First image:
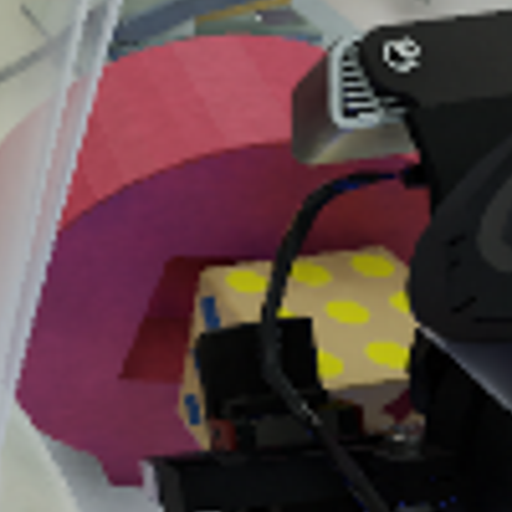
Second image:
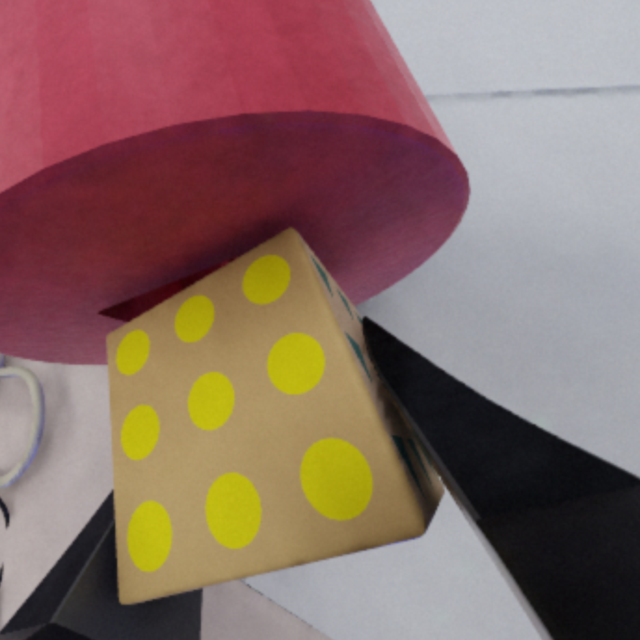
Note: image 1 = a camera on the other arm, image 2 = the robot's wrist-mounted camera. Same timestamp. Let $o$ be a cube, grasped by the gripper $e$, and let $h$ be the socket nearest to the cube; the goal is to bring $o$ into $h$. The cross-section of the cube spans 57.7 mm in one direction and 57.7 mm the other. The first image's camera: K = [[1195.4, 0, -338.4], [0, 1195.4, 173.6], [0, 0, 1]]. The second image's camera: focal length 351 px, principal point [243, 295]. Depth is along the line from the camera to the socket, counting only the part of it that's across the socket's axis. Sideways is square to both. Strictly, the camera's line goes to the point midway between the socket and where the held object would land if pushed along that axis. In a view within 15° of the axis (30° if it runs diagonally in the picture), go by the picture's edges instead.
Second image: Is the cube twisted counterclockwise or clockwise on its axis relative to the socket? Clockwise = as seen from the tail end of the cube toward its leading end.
Counterclockwise

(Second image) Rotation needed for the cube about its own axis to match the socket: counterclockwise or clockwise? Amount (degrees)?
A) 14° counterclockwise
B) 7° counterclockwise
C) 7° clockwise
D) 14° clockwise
C

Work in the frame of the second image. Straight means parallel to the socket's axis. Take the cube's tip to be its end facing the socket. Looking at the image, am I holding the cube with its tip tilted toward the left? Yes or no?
Yes

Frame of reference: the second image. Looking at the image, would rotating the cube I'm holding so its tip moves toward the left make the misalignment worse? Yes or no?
Yes

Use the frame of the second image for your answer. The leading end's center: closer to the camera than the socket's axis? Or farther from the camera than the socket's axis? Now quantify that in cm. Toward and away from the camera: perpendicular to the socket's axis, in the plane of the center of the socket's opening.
Closer, 1.0 cm

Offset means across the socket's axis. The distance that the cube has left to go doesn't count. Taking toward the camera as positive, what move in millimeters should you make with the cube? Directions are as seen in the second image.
-10 mm

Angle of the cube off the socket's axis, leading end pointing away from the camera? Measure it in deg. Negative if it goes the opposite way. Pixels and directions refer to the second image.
11

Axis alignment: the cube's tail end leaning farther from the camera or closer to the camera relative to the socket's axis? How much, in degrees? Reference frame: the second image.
Closer, 11°
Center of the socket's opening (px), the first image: [230, 324]
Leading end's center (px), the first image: [275, 331]
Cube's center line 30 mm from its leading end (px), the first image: [330, 393]
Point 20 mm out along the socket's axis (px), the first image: [253, 371]
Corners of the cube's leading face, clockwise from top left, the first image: [199, 267], [383, 244], [346, 389], [175, 412]
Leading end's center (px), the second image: [246, 319]
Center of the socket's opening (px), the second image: [225, 303]
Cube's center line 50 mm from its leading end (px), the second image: [299, 503]
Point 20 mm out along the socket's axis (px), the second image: [238, 360]
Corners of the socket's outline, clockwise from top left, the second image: [94, 313], [284, 237], [322, 296], [193, 340]
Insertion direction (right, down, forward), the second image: [-0.23, -0.91, 0.34]
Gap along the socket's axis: 1.0 cm
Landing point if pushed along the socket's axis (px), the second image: [238, 289]
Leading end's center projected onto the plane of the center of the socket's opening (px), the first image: [263, 308]

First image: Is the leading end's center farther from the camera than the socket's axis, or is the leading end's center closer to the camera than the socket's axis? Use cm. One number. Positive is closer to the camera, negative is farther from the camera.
0.2

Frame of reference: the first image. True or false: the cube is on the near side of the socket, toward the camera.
True
